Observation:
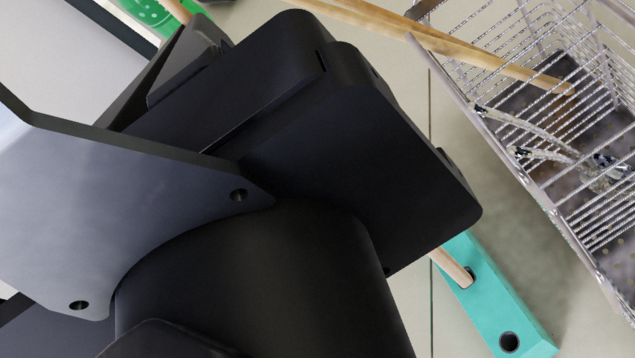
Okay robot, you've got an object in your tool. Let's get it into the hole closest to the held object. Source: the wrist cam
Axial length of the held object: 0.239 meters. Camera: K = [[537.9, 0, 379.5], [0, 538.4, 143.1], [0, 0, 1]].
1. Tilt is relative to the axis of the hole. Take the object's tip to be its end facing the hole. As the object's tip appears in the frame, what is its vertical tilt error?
Tip tilted down
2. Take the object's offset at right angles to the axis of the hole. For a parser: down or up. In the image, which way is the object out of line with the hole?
down
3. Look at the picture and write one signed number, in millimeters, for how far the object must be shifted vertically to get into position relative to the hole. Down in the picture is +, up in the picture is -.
-3 mm
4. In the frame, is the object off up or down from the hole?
down
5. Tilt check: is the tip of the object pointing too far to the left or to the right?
right
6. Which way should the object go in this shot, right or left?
It should go left.
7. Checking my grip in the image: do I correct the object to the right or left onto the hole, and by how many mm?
Left, 2 mm
